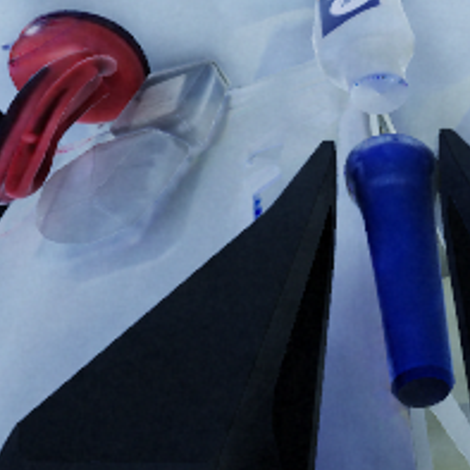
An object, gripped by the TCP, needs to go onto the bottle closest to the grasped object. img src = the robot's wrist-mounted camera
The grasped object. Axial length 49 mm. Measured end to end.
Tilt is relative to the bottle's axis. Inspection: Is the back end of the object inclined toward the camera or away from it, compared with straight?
The back end is inclined 7° toward the camera.

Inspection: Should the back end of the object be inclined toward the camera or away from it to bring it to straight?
The back end should be inclined 7° away from the camera.

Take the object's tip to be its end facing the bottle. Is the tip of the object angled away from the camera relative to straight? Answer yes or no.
yes

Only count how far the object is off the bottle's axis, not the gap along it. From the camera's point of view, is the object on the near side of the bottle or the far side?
The near side.

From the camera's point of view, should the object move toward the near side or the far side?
Toward the far side.

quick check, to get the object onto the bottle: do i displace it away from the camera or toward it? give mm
away from the camera, 2 mm
